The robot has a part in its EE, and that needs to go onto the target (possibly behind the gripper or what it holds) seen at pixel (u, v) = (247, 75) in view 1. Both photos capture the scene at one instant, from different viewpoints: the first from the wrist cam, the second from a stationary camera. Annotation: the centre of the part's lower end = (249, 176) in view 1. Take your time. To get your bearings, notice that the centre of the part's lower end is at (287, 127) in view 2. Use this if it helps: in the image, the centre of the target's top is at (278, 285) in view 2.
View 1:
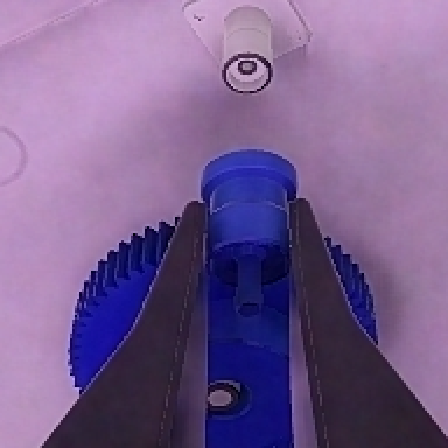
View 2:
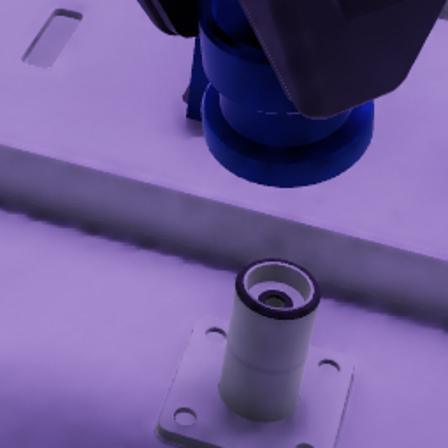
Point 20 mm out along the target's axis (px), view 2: (309, 122)
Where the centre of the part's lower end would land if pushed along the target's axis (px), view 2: (256, 303)
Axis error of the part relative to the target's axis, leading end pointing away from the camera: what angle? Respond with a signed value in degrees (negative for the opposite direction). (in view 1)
-15
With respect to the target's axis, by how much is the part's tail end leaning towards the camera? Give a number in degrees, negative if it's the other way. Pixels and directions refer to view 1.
-15
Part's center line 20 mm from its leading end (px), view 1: (249, 295)
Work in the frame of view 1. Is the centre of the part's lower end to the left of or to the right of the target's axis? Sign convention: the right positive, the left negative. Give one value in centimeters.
0.03
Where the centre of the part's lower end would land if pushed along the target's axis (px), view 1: (249, 92)
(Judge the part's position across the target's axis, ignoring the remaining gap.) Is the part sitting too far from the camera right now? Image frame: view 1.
Yes
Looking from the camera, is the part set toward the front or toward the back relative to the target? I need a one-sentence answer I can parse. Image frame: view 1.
It is set toward the back.
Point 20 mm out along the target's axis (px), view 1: (247, 152)
